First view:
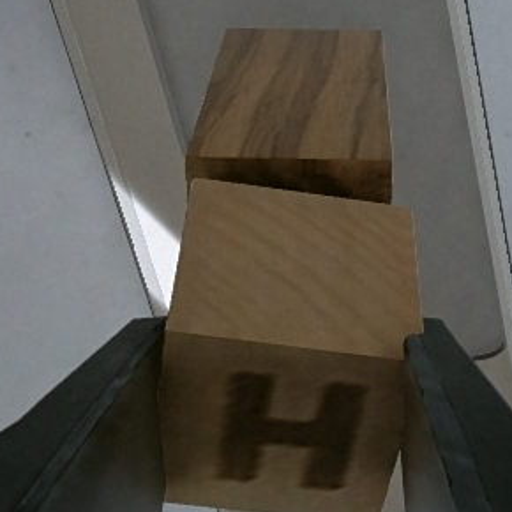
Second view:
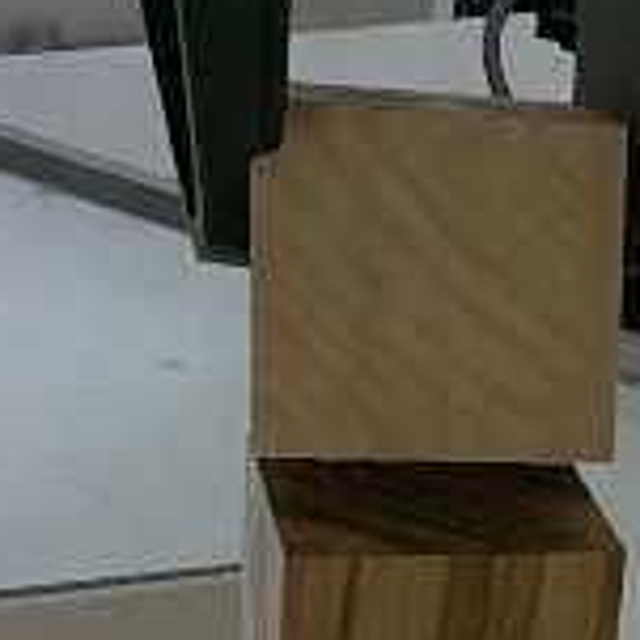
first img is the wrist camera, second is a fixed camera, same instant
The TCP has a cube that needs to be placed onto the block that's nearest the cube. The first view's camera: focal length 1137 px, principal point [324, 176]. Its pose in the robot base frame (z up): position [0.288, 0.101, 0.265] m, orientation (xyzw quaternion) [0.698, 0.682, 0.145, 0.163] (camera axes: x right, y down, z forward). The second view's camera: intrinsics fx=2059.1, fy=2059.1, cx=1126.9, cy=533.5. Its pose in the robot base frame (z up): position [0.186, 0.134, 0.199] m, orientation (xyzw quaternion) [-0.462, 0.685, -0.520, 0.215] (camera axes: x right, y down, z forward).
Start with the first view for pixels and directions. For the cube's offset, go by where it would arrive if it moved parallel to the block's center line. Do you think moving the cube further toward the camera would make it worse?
No
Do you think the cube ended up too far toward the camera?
No
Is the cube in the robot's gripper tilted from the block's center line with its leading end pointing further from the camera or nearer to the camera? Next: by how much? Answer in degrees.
10° nearer
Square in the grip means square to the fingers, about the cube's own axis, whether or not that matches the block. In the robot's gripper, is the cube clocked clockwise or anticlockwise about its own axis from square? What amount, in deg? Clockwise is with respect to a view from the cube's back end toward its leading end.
9° clockwise
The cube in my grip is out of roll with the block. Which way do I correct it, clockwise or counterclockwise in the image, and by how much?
Counterclockwise, by 9°.
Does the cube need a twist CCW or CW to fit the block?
It needs a 9° twist CCW.
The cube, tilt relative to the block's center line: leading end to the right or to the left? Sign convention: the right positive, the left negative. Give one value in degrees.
-2
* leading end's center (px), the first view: [287, 275]
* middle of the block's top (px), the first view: [289, 250]
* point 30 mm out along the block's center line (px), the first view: [276, 371]
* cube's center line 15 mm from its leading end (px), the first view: [283, 350]
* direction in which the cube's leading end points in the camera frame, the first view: [0.01, -0.58, 0.82]
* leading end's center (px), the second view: [434, 427]
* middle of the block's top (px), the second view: [433, 488]
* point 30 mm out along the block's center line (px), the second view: [454, 172]
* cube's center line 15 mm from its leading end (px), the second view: [437, 264]
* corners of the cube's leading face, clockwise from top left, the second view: [269, 392], [585, 402], [615, 465], [251, 458]
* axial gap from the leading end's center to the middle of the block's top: 5.7 mm
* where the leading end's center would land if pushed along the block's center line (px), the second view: [430, 484]
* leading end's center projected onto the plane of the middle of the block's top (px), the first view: [289, 255]
